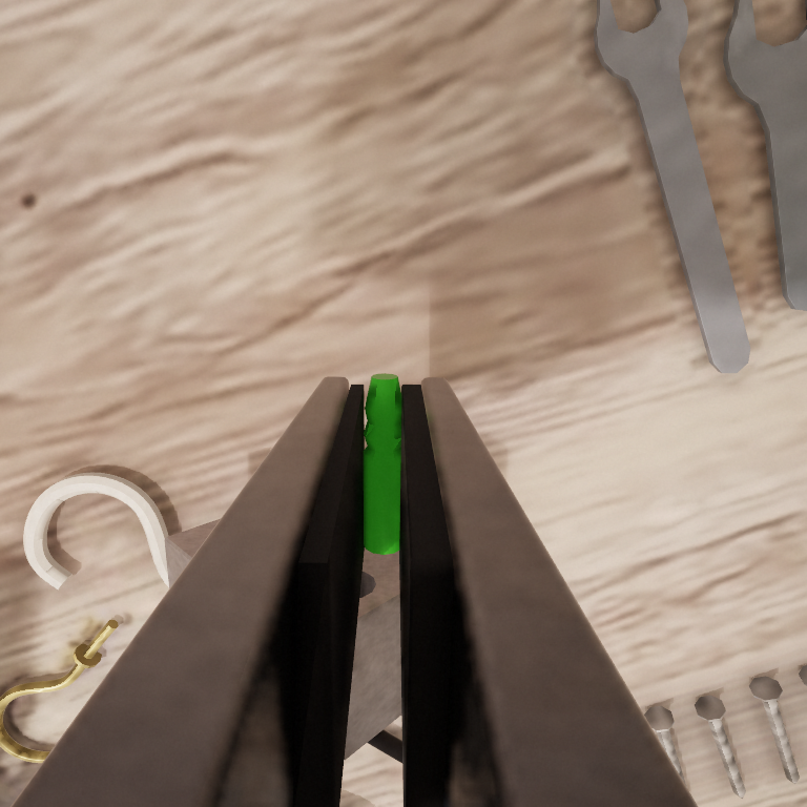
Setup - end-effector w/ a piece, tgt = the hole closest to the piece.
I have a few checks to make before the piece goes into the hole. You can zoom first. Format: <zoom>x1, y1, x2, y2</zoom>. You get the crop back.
<zoom>180, 310, 570, 700</zoom>
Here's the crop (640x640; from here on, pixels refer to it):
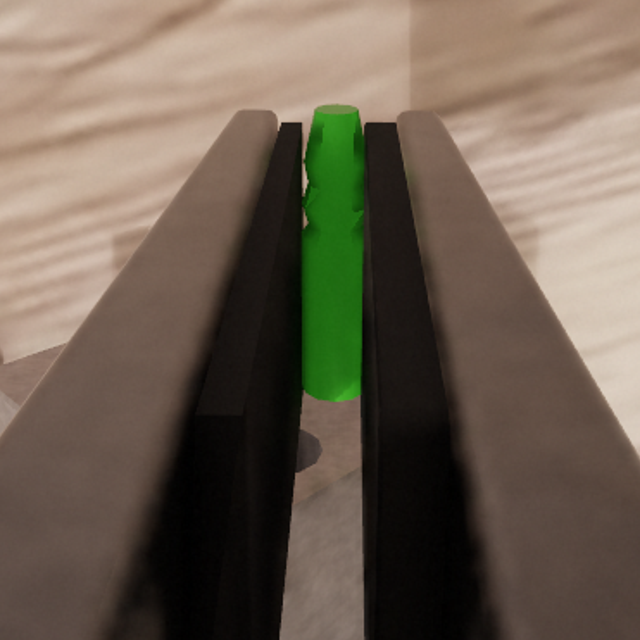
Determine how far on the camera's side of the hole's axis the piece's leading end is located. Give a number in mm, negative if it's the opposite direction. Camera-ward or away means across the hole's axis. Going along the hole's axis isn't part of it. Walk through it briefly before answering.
Leading end at (335, 383), hole at (280, 450)
Gap along the axis ≈ 11.5 mm
Pushed straight in, it lands at (333, 485)
Its miss has a component of 36.1 px toward the camera
Scale that way ≈ 5.57 px/mm
Offset = 36.1 / 5.57 = 6.5 mm
Final answer: 6.5
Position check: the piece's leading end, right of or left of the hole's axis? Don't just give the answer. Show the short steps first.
Leading end at (335, 383), hole at (280, 450)
Gap along the axis ≈ 11.5 mm
Pushed straight in, it lands at (333, 485)
Its miss has a component of 53.9 px right
Scale that way ≈ 9.5 px/mm
Offset = 53.9 / 9.5 = 5.7 mm
Final answer: Right
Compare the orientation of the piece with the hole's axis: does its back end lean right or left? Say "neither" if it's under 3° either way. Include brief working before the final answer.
Leading end at (335, 383)
20 mm back along its center line: (336, 192)
If it were straight, that would be at (337, 191)
The difference has a component of 1.3 px left
At about 10.72 px/mm, that's 1.3 / 10.72 = 0.1 mm
Its back end leans asin(0.1 / 20) = 0° that way
Final answer: neither
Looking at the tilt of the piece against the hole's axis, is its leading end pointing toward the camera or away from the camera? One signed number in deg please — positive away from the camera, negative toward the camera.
1
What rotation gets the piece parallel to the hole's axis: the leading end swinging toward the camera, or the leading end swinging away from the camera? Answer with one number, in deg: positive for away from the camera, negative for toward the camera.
-1
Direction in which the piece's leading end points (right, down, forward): [-0.01, 0.96, 0.28]
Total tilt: 1°
